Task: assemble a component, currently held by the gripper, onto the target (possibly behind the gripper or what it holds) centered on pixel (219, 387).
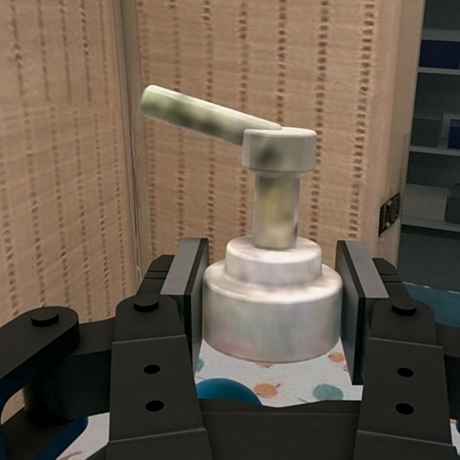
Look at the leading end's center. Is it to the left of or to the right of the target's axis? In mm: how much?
right, 13 mm
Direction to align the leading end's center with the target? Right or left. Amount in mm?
left, 13 mm
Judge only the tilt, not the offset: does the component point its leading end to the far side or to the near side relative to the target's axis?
near side
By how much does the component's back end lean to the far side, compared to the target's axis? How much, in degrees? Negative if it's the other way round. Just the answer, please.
4
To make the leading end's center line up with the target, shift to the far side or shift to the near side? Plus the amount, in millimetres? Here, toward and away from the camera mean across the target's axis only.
far side, 9 mm
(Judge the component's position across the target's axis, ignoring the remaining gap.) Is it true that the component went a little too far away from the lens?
No
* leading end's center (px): (270, 333)
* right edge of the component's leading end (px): (338, 335)
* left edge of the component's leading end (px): (200, 331)
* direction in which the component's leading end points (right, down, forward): [-0.05, 0.97, 0.23]
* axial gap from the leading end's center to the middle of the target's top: 23 mm
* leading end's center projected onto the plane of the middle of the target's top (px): (266, 407)
